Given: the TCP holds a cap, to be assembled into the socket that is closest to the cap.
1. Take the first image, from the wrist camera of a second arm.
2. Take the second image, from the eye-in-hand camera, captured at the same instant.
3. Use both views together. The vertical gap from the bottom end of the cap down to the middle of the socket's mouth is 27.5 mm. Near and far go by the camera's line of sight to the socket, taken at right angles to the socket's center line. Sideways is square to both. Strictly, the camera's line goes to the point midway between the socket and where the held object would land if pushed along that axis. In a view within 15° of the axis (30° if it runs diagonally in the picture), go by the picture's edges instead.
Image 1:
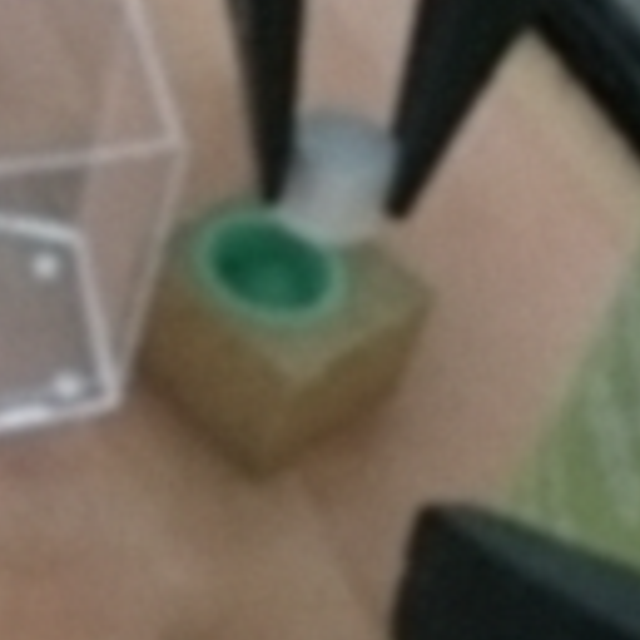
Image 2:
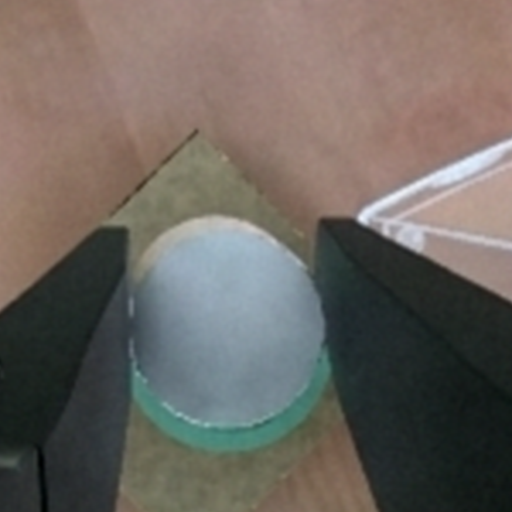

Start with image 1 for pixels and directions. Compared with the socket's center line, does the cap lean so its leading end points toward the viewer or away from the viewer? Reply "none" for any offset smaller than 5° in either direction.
none
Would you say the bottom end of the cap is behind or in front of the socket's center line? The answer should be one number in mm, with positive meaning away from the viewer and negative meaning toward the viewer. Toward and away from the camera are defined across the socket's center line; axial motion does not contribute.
-9.2
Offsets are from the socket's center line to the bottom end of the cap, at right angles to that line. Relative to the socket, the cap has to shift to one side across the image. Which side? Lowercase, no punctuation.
left
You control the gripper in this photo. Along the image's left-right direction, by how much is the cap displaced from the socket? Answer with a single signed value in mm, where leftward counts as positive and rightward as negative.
-6.8 mm
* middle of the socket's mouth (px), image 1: [270, 265]
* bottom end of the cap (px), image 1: [323, 207]
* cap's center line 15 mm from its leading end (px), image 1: [342, 152]
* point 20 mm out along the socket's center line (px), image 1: [293, 198]
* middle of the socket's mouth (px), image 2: [227, 344]
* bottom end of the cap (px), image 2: [215, 304]
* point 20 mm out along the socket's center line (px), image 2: [240, 373]
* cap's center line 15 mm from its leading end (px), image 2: [224, 323]
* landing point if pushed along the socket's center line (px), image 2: [203, 278]
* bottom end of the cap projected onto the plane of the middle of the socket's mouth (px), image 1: [290, 301]
